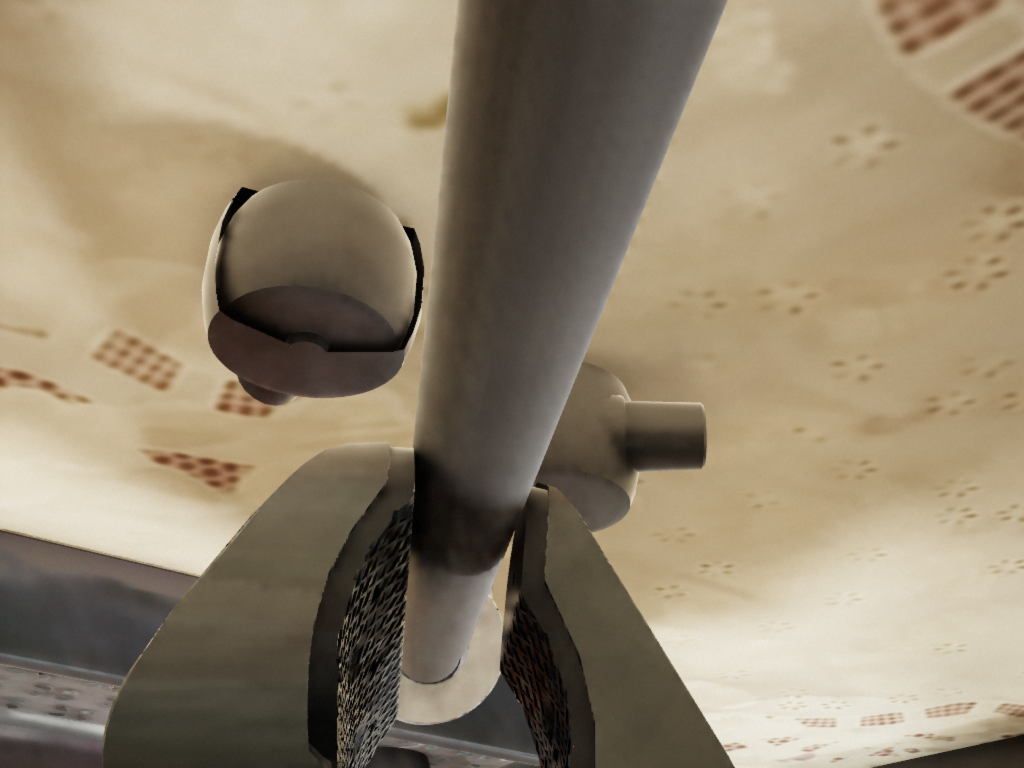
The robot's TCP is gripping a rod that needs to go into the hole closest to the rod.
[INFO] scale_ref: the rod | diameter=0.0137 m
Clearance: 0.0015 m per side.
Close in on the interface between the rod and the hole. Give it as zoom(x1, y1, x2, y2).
zoom(340, 570, 520, 750)
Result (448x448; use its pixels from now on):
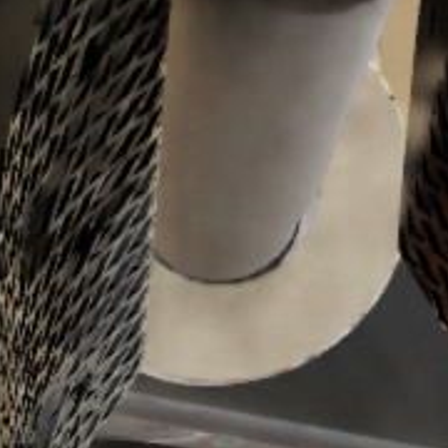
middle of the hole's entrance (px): [221, 182]
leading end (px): [219, 198]
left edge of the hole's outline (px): [121, 181]
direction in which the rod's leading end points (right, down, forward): [-0.11, 0.40, 0.91]
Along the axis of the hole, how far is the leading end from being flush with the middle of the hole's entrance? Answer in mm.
Hard to tell from nearly end-on: roughly 0 to 24 mm. A side view would settle it.
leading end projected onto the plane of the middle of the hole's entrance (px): [213, 213]
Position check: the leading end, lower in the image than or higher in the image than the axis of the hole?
lower
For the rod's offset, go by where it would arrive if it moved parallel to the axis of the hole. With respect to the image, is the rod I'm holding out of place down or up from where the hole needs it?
down
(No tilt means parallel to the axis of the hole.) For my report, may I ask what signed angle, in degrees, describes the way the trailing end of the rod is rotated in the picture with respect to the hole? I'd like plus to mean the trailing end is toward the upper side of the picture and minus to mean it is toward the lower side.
+7°
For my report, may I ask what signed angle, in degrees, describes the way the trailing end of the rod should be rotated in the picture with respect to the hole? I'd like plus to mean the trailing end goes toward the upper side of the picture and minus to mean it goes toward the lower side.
-7°
